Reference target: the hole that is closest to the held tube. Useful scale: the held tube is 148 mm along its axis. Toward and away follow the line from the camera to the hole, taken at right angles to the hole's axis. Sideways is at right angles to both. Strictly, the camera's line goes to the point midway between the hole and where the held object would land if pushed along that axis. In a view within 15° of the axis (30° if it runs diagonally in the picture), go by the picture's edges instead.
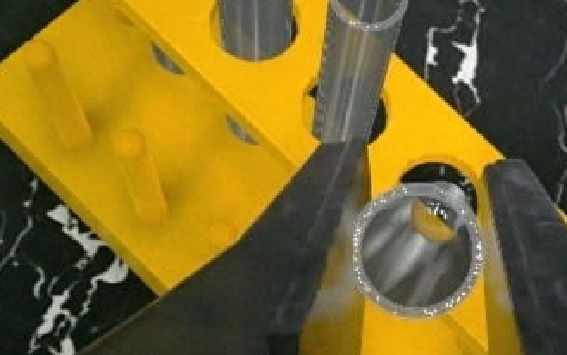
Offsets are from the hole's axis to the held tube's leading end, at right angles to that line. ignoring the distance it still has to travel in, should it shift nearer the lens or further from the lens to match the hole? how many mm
further from the lens, 4.8 mm
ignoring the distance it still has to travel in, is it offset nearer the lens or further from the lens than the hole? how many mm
nearer the lens, 4.8 mm
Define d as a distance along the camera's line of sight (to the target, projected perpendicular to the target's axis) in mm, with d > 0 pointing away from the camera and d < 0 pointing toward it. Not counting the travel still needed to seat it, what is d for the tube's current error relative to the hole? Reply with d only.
-4.8
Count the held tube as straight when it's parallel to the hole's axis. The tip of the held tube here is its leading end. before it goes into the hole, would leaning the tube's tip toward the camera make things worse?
no
